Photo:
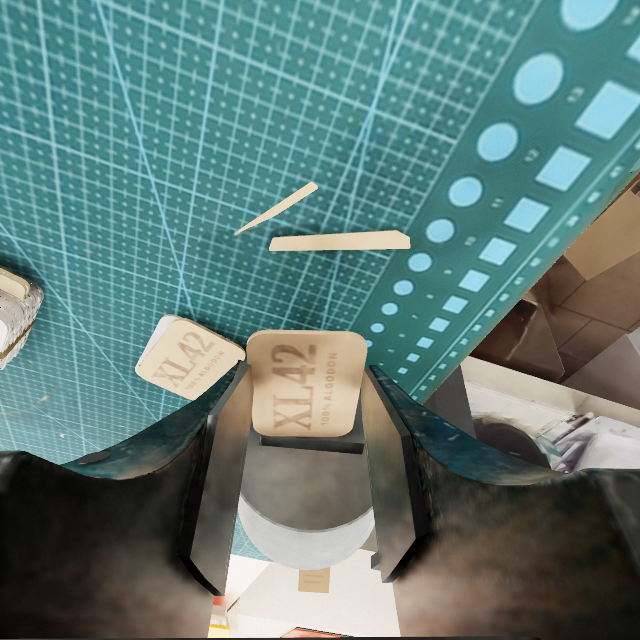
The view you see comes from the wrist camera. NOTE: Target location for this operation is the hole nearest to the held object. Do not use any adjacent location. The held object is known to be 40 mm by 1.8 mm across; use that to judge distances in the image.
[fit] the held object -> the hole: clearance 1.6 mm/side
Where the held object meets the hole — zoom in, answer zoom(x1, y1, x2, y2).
zoom(230, 290, 430, 490)
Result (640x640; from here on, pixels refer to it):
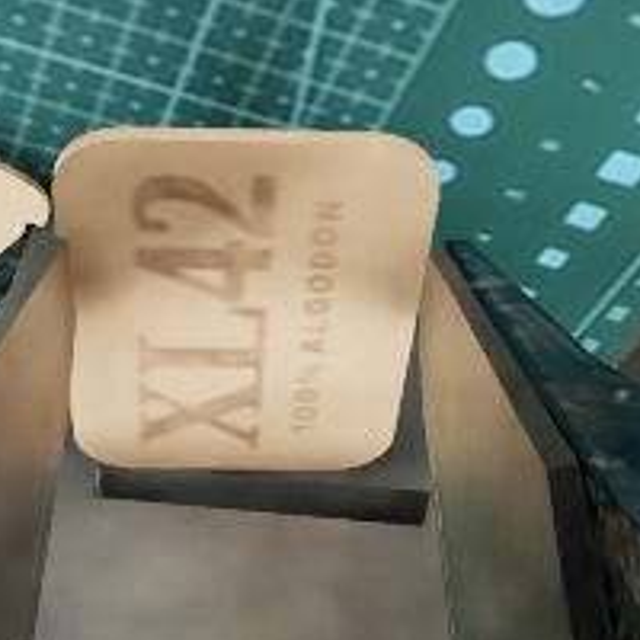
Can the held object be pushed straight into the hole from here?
Not yet. Roll the held object 5.4° clockwise, as seen from its back end. Move the held object 4.1 mm right and 3.5 mm towards the camera. Then push it straight in.
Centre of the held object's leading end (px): (233, 462)
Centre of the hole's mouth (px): (263, 494)
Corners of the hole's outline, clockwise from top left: (98, 462), (431, 491), (431, 527), (92, 497)
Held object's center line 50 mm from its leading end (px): (246, 197)
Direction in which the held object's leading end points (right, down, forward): [-0.06, 0.74, 0.67]
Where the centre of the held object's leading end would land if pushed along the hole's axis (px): (232, 468)
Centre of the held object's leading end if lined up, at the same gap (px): (263, 489)
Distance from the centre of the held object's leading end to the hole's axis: 5.4 mm
